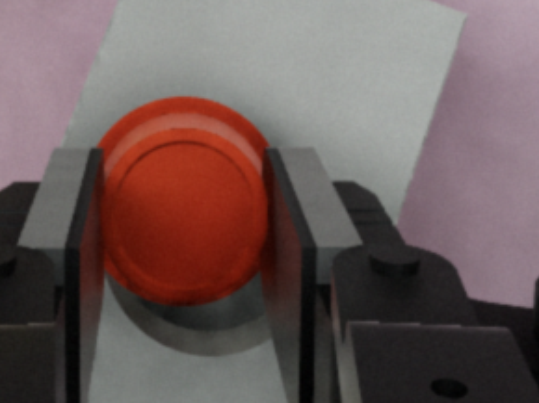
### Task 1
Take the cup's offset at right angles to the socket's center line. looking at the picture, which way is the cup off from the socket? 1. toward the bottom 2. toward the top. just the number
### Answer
2

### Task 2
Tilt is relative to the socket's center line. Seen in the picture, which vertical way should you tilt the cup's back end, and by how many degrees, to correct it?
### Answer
Down, 2°

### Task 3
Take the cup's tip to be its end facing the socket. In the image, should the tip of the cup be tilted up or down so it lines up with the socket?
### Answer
up

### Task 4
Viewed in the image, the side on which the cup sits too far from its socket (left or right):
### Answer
Left

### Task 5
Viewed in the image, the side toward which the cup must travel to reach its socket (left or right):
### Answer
Right

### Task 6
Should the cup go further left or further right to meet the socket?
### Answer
right
